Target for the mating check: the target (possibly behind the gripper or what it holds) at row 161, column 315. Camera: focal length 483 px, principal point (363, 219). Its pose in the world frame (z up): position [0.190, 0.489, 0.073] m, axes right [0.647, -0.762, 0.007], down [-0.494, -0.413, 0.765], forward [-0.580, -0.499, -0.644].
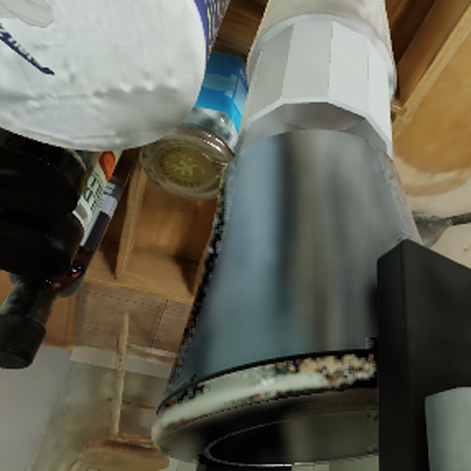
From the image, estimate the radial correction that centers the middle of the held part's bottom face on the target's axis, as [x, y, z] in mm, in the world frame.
[5.6, 3.3, 0.0]
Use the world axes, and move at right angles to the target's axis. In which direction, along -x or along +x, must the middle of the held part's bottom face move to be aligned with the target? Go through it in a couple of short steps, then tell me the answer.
Move right ≈ 0.2 mm, along [0.54, -0.84, 0.00]
Move to the far side ≈ -6.5 mm, along [-0.84, -0.54, 0.00]
x: 0.2 × 0.54 + -6.5 × -0.84 = 5.6 mm
Final answer: +x
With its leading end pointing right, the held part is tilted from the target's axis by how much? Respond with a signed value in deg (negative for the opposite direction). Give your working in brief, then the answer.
Leading end at (312, 193)
50 mm back along its center line: (324, 381)
If it were straight, that would be at (296, 375)
The difference has a component of 29.2 px right
At about 4.9 px/mm, that's 29.2 / 4.9 = 6.0 mm
Its rear end leans asin(6.0 / 50) = 7° that way, so its leading end points left
Final answer: -7
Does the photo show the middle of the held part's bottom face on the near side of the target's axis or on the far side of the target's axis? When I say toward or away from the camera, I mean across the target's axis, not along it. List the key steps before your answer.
Leading end at (312, 193), target at (315, 161)
Gap along the axis ≈ 5.3 mm
Pushed straight on, it lands at (313, 178)
Its miss has a component of 17.3 px to the far side
Scale that way ≈ 2.66 px/mm
Offset = 17.3 / 2.66 = 6.5 mm
Final answer: far side
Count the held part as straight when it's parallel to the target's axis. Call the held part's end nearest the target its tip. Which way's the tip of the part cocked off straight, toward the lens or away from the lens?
Toward
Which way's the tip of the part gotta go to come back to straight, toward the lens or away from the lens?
Away
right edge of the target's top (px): (392, 169)
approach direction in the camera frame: [-0.01, -0.77, 0.64]
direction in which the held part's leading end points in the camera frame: [-0.11, -0.82, 0.57]
